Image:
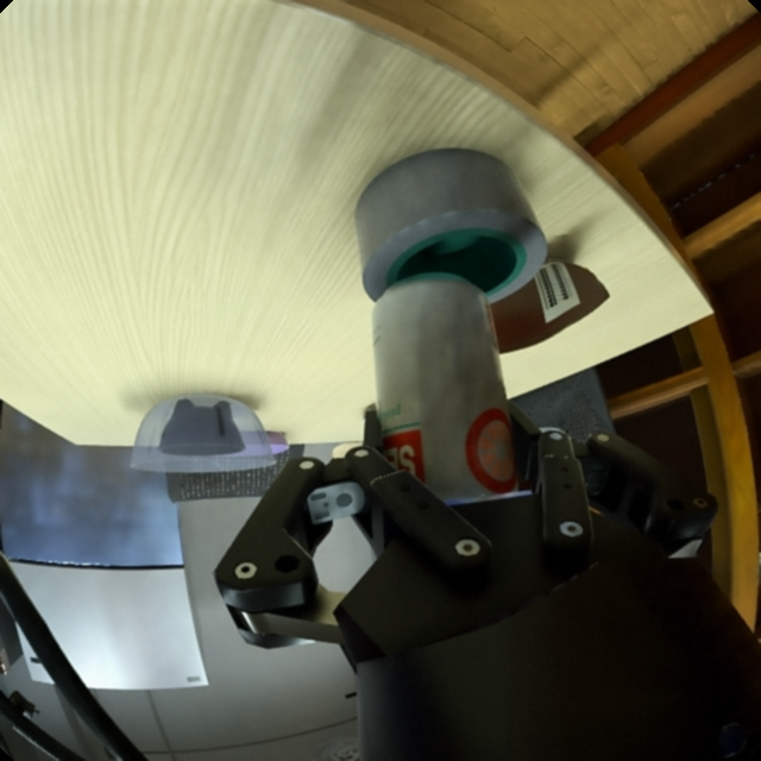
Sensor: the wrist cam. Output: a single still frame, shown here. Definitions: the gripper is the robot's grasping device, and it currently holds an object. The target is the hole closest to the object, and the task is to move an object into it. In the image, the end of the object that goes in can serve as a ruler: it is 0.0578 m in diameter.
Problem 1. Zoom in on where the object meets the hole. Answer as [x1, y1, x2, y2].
[260, 170, 650, 560]
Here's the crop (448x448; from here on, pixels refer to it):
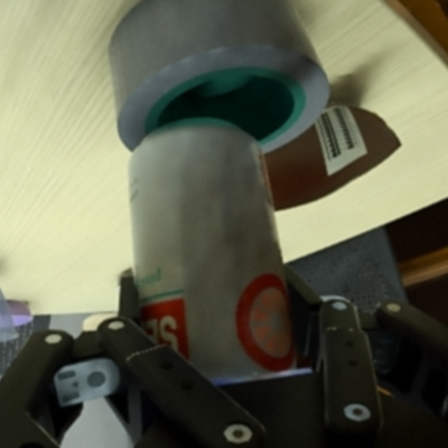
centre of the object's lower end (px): (192, 146)
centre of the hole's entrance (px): (226, 119)
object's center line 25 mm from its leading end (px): (200, 200)
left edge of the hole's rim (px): (158, 135)
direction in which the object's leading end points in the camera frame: [-0.06, -0.95, 0.30]
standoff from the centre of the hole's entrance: 8 mm
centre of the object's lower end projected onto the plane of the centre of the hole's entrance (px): (189, 131)
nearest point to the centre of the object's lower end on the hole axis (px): (230, 134)

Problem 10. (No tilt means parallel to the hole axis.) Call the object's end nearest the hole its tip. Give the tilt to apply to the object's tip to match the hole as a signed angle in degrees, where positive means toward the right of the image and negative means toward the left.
-3°

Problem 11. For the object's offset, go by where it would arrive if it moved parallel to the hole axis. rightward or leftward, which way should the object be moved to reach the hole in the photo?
rightward

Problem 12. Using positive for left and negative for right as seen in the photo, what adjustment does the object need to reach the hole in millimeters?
-17 mm

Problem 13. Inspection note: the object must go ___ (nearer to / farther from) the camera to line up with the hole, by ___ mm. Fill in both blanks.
Nearer to, 3 mm

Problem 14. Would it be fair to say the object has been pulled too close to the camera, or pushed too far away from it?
pushed

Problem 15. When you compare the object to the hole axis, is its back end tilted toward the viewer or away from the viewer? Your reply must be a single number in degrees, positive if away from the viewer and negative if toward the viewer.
-2

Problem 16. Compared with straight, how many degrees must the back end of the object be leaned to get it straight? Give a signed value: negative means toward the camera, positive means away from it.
+2°
